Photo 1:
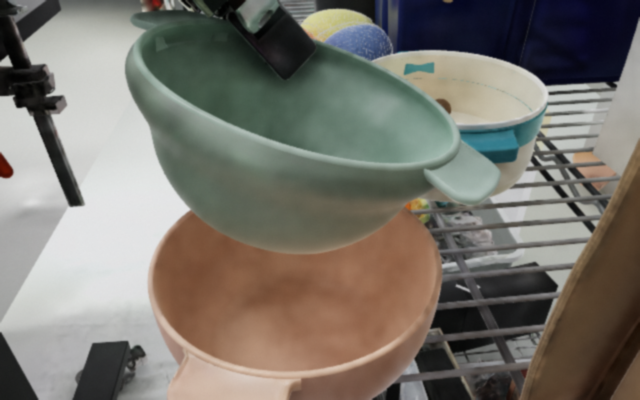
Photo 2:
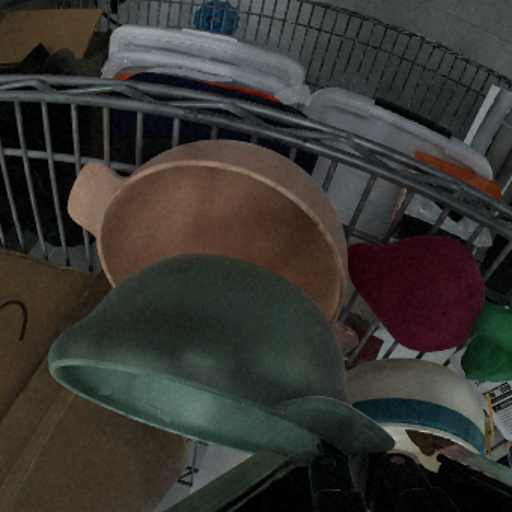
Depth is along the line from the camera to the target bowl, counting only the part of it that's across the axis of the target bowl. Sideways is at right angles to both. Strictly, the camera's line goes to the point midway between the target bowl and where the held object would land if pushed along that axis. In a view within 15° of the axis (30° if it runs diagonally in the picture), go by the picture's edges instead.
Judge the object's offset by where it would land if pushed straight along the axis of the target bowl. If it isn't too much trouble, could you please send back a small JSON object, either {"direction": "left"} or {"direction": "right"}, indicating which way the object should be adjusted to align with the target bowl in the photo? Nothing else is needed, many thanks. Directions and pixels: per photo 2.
{"direction": "left"}
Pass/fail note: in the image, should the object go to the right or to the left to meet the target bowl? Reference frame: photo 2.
To the left
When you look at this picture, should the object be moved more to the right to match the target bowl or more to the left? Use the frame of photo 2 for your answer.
left
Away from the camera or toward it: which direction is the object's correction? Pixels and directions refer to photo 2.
Away from the camera.
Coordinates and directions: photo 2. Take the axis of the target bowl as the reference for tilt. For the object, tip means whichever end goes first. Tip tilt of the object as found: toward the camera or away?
As found, the tip is tilted 17° toward the camera.
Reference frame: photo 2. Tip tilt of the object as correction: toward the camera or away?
As correction, the tip should be tilted 17° away from the camera.
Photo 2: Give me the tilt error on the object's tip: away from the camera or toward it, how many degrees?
Toward the camera, 17°
